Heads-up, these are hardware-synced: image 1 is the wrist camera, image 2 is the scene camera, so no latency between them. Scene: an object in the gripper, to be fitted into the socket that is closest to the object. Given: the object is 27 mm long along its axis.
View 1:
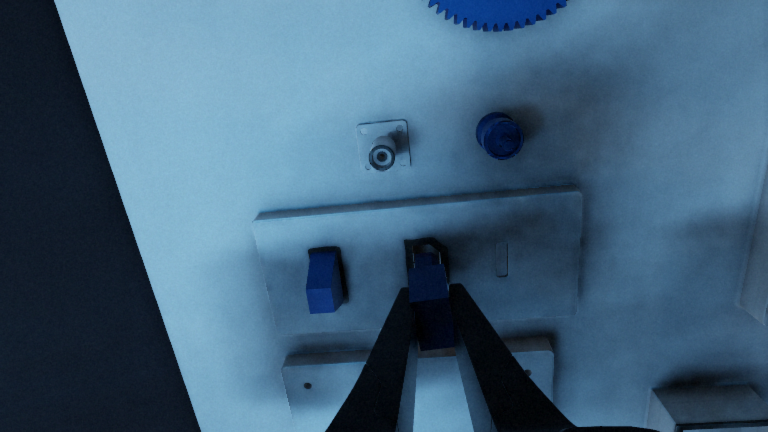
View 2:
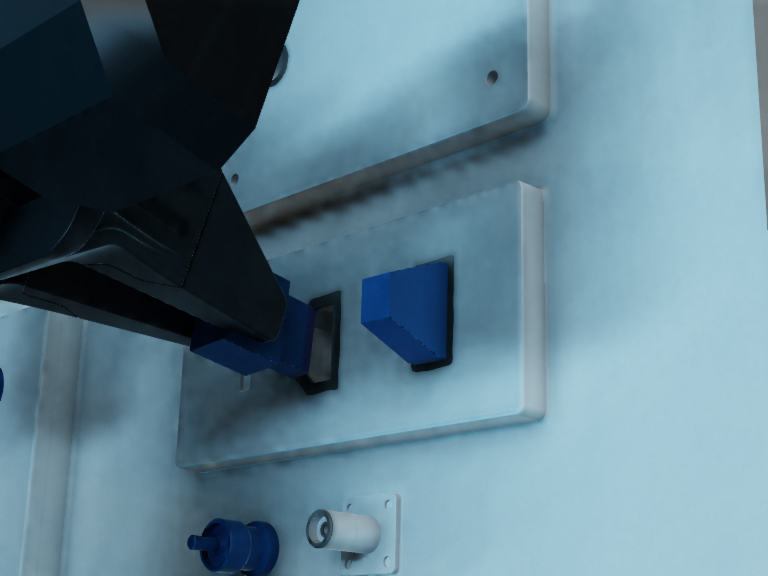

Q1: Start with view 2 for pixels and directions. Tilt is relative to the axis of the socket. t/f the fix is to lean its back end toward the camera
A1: true
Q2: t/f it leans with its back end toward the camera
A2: false
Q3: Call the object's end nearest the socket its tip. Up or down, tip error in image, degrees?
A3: Down 9°
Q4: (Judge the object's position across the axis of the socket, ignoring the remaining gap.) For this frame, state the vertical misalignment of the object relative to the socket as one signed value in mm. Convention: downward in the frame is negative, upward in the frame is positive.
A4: -1.0 mm
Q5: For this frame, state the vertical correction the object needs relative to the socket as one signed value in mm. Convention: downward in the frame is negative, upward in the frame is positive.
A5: +1.0 mm
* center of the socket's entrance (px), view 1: (427, 267)
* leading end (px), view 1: (429, 271)
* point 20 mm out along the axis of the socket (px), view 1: (430, 296)
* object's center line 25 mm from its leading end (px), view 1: (433, 321)
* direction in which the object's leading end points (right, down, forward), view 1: [0.03, -0.52, 0.85]
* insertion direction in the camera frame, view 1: [0.04, -0.37, 0.93]
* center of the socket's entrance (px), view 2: (317, 344)
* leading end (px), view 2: (301, 344)
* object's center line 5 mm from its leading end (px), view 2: (285, 337)
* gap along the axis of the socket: 0.0047 m
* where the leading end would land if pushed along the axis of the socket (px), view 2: (316, 348)
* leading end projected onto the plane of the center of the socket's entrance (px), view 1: (428, 264)
